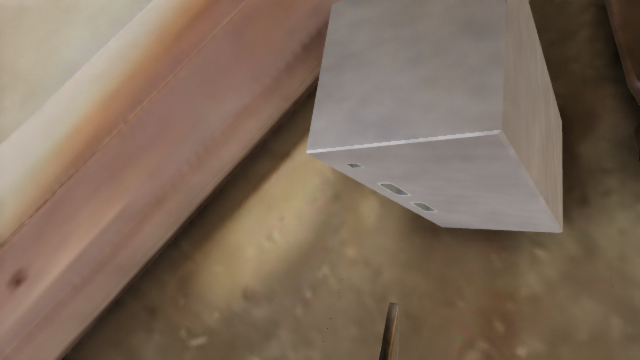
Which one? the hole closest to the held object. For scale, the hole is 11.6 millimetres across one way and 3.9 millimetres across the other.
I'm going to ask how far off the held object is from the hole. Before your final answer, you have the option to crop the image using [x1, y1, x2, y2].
[300, 140, 510, 350]
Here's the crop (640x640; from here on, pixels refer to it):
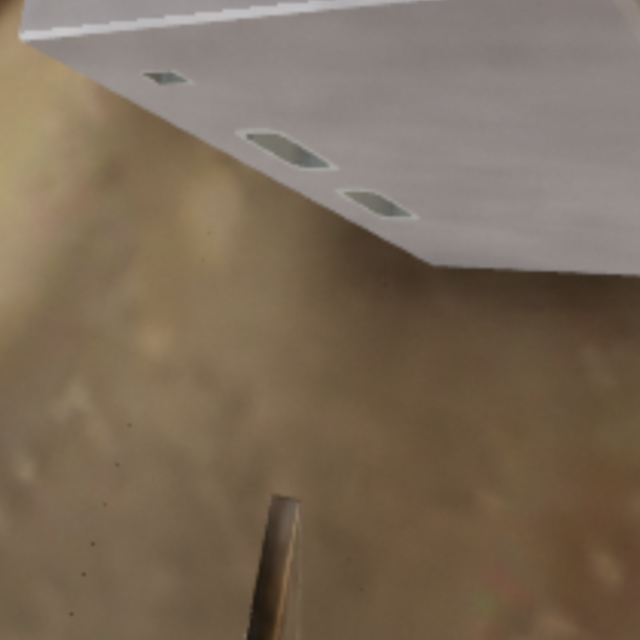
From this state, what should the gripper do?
Tilt the held object's tail end 3.7° toward the camera, pivoting on its leading end. Roll it 13.6° counterclockwise, as seen from its tail end. Move the held object 3 mm left and 3 mm away from the camera. Then slide it straight in.
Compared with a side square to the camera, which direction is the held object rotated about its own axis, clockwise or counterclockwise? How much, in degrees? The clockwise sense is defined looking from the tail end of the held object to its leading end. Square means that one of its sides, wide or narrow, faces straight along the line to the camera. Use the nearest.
counterclockwise, 12.6°
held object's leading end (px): x=287, y=497
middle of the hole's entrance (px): x=288, y=151
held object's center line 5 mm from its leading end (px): x=279, y=560
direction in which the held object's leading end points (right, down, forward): [0.16, -0.97, 0.18]
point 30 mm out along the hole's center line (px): x=250, y=492
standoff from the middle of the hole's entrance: 30 mm
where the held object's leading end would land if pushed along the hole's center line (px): x=323, y=146
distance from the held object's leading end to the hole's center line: 4 mm
